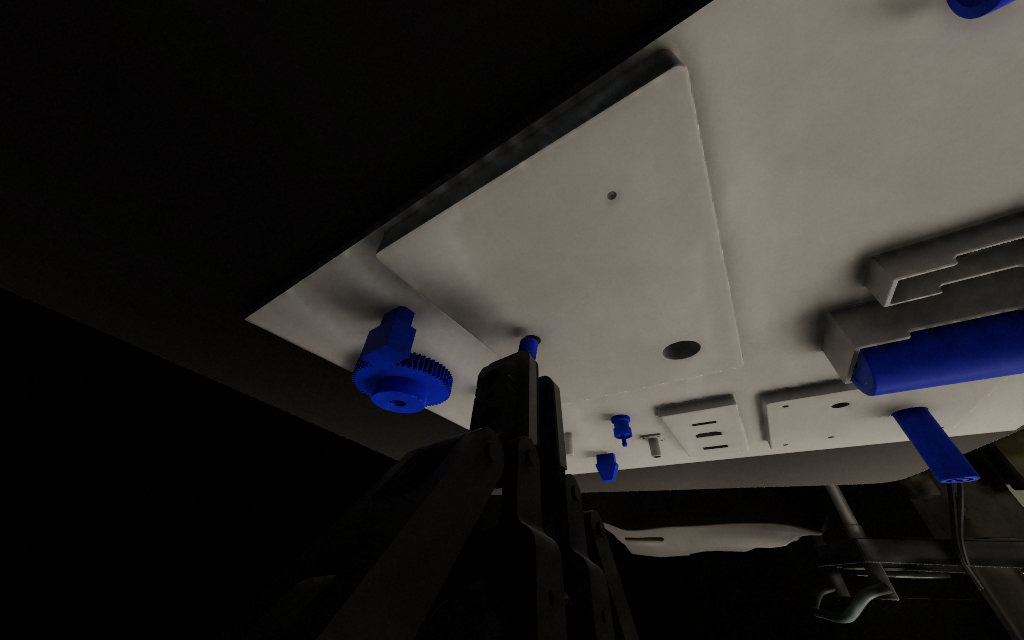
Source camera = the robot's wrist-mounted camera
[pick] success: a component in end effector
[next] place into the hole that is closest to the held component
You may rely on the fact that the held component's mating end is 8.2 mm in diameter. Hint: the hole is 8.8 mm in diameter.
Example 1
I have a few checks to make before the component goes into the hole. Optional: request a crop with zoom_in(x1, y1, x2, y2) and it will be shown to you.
zoom_in(460, 280, 560, 380)
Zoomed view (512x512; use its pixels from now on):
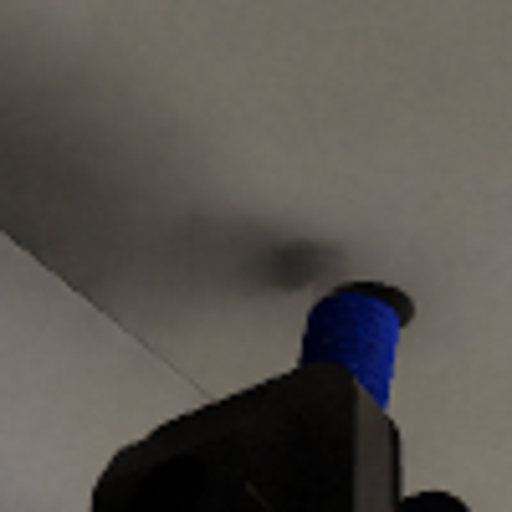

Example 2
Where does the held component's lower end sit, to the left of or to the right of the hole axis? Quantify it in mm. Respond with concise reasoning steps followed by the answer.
Leading end at (353, 321), hole at (364, 310)
Gap along the axis ≈ 5.4 mm
Pushed straight in, it lands at (354, 271)
Its miss has a component of 11.0 px left
Scale that way ≈ 10.85 px/mm
Offset = 11.0 / 10.85 = 1.0 mm
Answer: Left, 1.0 mm

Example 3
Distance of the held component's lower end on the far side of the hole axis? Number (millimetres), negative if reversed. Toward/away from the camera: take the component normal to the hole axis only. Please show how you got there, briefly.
Leading end at (353, 321), hole at (364, 310)
Gap along the axis ≈ 5.4 mm
Pushed straight in, it lands at (354, 271)
Its miss has a component of 38.8 px to the near side
Scale that way ≈ 6.21 px/mm
Offset = 38.8 / 6.21 = 6.2 mm
Answer: -6.2

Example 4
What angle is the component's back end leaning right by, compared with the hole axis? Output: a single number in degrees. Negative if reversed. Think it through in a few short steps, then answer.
Leading end at (353, 321)
10 mm back along its center line: (336, 412)
If it were straight, that would be at (352, 419)
The difference has a component of 15.9 px left
At about 11.79 px/mm, that's 15.9 / 11.79 = 1.3 mm
Its back end leans asin(1.3 / 10) = 7° that way, so its leading end points right
Answer: -7
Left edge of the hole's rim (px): (316, 310)
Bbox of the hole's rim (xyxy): [317, 283, 412, 337]
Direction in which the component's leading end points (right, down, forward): [0.18, -0.73, 0.66]
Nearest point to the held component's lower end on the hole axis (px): (364, 359)
